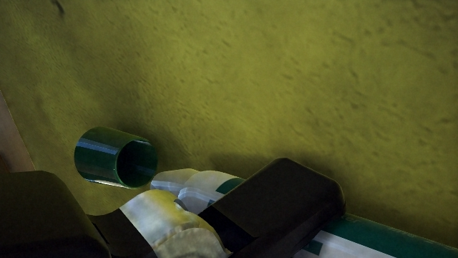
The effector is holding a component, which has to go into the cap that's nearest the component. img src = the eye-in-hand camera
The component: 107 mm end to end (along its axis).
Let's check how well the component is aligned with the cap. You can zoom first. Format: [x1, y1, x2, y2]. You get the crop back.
[70, 98, 230, 258]
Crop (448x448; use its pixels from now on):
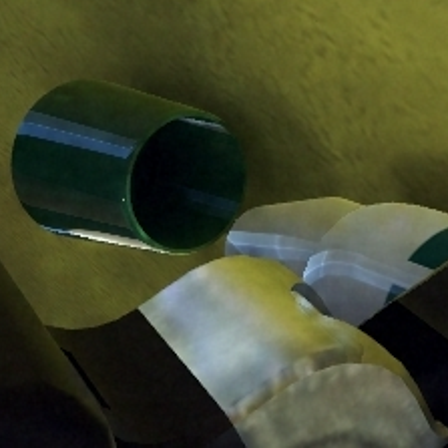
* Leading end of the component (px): [256, 245]
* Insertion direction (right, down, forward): [-0.68, -0.08, 0.73]
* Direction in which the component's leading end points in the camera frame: [-0.70, -0.17, 0.69]
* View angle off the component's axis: 41°
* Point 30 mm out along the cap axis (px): [366, 225]
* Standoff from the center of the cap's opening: 15 mm
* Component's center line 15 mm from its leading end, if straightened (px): [351, 271]
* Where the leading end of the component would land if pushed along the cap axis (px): [174, 222]

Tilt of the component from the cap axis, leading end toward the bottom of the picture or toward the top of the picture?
Up

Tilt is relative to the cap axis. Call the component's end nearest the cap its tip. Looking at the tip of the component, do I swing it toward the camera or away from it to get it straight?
Away

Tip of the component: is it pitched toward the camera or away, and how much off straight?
Toward, 3°
